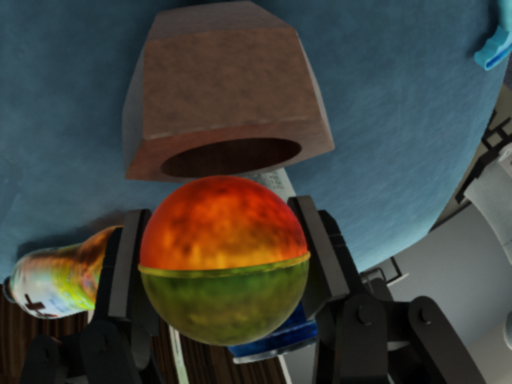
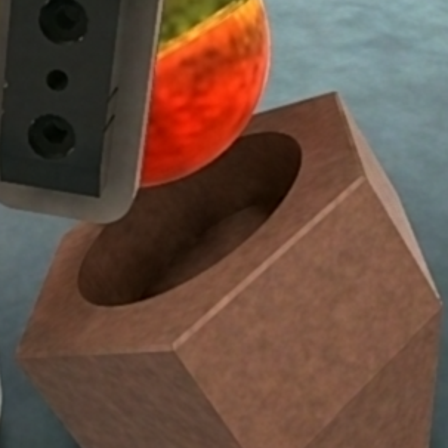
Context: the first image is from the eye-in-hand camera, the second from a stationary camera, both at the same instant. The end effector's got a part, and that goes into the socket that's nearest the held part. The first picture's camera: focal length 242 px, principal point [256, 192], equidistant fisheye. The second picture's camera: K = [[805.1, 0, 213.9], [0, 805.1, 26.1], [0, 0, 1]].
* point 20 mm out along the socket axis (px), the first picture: [241, 223]
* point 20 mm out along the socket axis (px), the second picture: [127, 119]
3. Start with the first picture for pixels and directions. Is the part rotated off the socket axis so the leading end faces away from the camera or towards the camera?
away
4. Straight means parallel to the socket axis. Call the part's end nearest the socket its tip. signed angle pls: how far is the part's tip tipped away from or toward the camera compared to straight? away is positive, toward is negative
+4°
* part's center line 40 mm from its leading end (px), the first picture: [229, 310]
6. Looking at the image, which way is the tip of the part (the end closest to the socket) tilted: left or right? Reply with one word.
right
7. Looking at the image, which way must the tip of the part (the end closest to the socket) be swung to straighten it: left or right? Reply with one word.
left
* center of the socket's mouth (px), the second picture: [188, 210]
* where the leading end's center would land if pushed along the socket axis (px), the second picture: [208, 187]
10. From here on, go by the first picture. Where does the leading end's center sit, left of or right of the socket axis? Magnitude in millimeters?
left, 4.8 mm
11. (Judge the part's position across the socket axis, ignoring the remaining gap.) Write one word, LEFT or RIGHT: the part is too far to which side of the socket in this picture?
LEFT
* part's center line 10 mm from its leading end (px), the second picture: [168, 116]
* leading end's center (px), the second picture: [193, 164]
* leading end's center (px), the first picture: [218, 178]
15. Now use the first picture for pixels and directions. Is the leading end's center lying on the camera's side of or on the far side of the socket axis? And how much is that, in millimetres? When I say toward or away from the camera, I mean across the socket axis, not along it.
camera's side, 4.0 mm
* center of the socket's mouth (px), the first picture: [231, 162]
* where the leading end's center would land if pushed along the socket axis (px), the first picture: [215, 161]
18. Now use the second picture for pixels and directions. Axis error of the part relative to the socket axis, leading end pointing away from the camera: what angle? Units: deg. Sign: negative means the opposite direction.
-3
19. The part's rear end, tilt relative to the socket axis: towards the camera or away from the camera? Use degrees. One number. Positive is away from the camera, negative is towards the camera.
3
